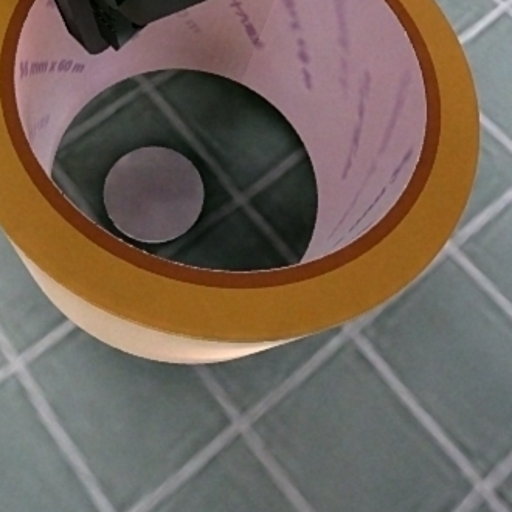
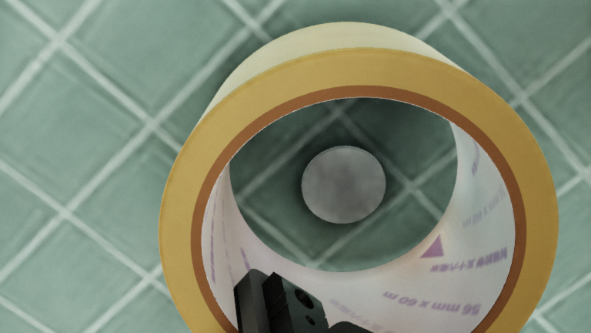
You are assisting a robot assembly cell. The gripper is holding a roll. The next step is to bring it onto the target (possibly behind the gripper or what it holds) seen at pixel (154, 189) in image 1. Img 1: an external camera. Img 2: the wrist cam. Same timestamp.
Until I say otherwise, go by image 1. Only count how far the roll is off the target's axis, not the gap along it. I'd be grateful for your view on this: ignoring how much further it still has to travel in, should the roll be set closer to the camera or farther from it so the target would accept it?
closer
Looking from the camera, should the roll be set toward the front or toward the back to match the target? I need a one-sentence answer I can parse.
It should be set toward the front.
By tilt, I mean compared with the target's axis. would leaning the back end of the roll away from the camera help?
no
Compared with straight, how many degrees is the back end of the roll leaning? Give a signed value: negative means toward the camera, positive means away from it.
+2°
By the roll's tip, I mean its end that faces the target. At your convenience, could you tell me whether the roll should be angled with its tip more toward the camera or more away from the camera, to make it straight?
Away
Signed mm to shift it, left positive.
8.9 mm
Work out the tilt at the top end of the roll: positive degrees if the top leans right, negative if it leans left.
+4°
